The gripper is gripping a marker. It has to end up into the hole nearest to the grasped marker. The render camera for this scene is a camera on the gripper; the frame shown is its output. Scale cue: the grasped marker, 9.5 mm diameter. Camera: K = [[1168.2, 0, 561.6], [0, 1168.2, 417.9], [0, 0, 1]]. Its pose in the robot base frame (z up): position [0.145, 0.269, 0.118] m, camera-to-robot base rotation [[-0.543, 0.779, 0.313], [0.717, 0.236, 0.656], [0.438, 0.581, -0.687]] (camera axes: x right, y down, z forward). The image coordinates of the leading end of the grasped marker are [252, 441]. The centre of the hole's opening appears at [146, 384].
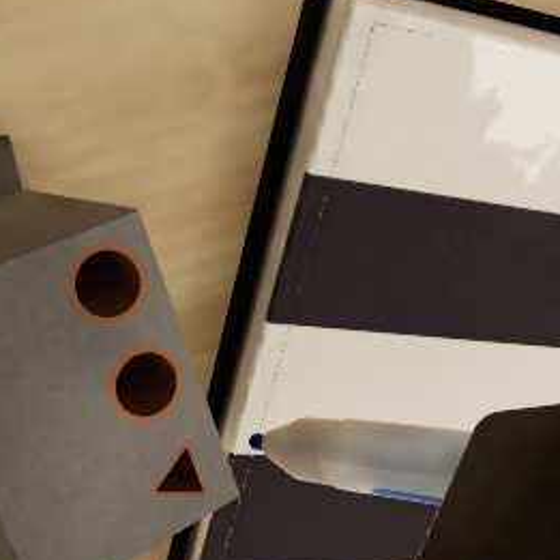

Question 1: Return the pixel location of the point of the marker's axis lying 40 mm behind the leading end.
[438, 465]

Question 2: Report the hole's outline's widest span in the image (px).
66 px

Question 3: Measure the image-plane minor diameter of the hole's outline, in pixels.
59 px

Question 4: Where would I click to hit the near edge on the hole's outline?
[118, 373]

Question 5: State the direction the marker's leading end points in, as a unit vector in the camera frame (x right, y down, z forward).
[-0.75, -0.06, 0.66]

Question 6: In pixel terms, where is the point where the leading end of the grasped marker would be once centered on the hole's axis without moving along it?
[254, 424]

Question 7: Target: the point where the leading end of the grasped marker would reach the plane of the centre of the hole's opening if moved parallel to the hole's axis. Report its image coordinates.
[145, 399]

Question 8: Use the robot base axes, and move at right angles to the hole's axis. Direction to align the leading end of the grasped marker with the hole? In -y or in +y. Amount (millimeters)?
-y, 1 mm

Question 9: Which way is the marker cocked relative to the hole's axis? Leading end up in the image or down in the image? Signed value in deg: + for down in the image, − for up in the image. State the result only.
8

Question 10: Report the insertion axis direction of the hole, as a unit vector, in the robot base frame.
[0.44, -0.14, -0.88]

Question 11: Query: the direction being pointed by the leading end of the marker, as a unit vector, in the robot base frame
[0.56, -0.11, -0.82]

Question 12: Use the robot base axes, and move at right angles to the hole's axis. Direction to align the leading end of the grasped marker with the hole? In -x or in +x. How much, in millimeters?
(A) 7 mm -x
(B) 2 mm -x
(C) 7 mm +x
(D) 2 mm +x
B

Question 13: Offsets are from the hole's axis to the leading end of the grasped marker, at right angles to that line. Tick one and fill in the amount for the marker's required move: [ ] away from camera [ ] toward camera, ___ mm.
Toward camera, 1 mm
